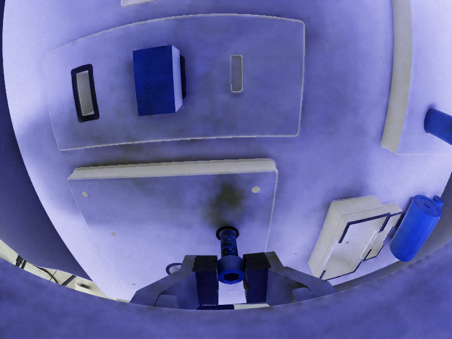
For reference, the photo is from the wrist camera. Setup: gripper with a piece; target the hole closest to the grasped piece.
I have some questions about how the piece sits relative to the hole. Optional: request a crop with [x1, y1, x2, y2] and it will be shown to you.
[180, 210, 280, 310]
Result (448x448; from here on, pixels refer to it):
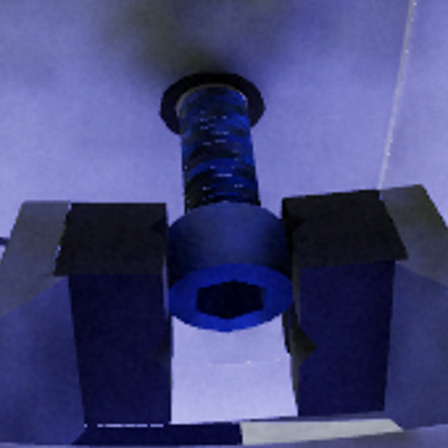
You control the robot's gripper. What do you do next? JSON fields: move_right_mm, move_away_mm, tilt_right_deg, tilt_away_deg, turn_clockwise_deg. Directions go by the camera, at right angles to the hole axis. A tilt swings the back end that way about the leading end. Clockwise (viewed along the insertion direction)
{"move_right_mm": -0.1, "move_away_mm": 1.8, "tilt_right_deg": 1, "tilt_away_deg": 2, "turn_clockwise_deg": 0}
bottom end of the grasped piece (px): (212, 107)
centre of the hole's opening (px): (211, 108)
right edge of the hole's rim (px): (247, 104)
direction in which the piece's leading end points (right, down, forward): [-0.05, -0.43, 0.90]
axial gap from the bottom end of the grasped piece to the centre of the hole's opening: 1.6 mm
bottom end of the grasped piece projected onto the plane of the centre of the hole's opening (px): (212, 98)
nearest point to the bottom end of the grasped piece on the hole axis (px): (212, 117)
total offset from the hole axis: 1.8 mm
